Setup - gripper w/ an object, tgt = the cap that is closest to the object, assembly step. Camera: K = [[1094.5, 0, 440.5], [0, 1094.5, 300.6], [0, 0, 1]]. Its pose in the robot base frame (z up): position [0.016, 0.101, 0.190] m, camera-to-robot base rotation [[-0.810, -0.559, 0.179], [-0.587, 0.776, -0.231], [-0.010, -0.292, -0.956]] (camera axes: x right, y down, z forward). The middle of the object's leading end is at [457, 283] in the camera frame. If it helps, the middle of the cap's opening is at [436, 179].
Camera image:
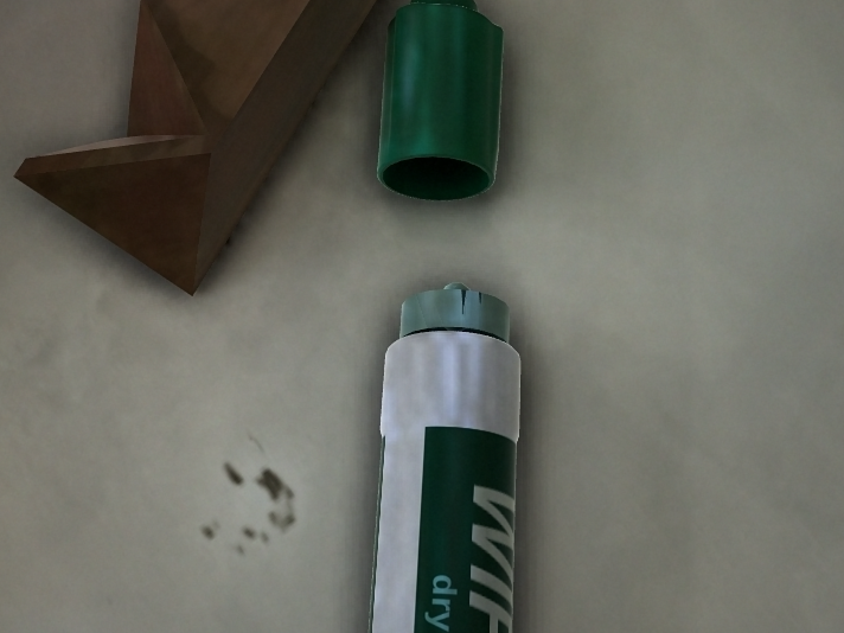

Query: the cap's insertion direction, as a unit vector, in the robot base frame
[0.56, -0.83, 0.00]
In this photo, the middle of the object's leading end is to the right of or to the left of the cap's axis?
Right
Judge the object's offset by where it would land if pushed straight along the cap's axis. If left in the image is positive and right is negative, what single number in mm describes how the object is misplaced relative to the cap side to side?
-3.4 mm
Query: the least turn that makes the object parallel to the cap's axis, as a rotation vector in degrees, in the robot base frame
[-4, -3, 1]
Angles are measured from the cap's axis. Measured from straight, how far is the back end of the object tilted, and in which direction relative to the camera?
5.0°, toward the camera
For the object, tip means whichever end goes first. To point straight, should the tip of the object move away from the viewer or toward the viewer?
toward
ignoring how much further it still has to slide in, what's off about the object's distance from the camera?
it's too close
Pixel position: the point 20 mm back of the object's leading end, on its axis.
[450, 431]
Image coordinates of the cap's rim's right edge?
[489, 181]
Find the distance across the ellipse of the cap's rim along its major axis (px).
107
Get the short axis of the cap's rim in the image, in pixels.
42
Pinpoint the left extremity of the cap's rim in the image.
[382, 177]
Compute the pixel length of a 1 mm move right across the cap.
7.2
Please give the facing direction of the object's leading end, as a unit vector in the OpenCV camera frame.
[0.05, -0.93, 0.37]
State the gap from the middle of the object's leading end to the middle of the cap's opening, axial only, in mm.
16.0
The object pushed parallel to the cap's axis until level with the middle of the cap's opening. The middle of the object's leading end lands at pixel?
[461, 171]
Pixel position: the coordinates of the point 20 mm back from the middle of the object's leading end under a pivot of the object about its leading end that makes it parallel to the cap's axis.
[452, 434]
